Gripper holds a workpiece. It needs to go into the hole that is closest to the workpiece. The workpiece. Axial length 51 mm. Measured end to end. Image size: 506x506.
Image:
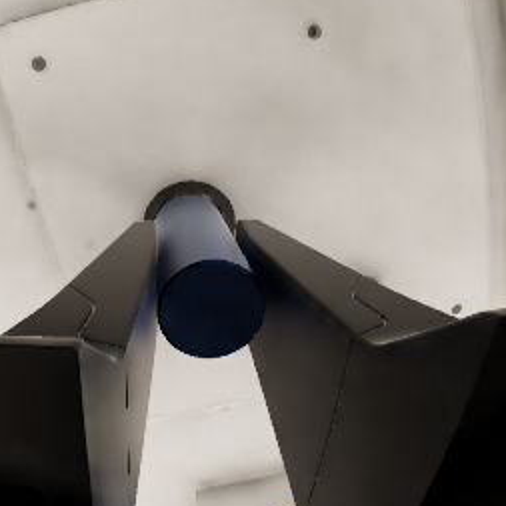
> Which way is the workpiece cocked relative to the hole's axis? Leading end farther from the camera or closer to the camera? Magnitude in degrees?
Farther, 8°
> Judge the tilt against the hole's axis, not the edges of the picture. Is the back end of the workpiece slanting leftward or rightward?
It slants rightward.
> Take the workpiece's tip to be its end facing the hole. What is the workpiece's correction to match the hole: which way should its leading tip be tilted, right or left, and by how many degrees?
Right, 2 degrees
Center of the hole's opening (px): (189, 225)
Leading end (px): (188, 228)
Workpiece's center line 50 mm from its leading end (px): (214, 314)
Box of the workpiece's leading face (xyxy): [153, 194, 223, 261]
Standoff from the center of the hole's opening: 2.2 mm
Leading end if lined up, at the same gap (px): (190, 228)
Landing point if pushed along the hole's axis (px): (188, 224)
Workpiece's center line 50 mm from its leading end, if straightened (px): (205, 354)
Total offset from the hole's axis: 0.3 mm
